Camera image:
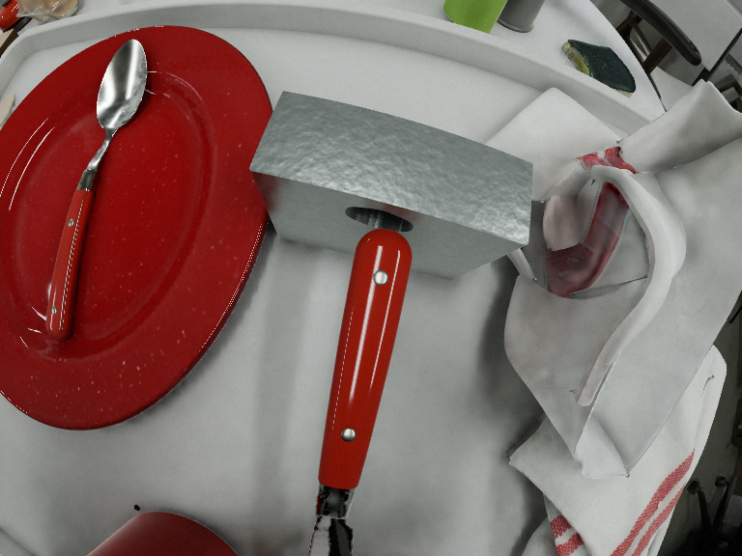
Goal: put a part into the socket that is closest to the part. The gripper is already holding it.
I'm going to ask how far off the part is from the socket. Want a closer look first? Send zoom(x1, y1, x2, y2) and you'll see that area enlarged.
zoom(280, 170, 550, 440)
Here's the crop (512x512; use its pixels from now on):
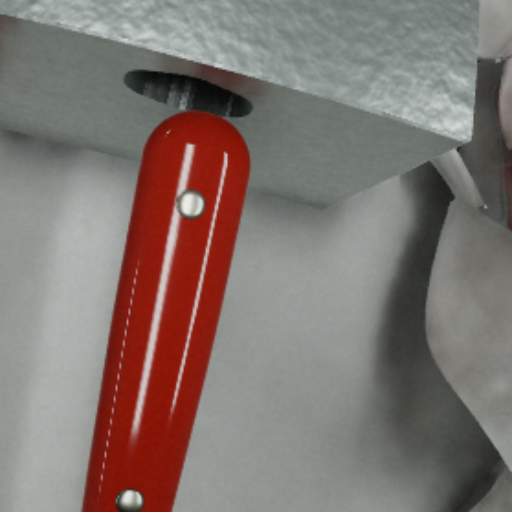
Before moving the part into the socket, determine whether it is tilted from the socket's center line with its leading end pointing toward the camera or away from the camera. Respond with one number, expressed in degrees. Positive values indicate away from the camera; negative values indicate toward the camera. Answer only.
-5
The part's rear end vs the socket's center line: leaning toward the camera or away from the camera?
Away
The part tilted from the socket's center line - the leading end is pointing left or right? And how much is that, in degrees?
Left, 2°
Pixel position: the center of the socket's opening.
[188, 94]
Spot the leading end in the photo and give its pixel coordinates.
[206, 112]
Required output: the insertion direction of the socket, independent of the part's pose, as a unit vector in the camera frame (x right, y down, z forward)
[0.22, -0.96, 0.19]
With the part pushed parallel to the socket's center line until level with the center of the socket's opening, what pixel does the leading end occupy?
[209, 99]
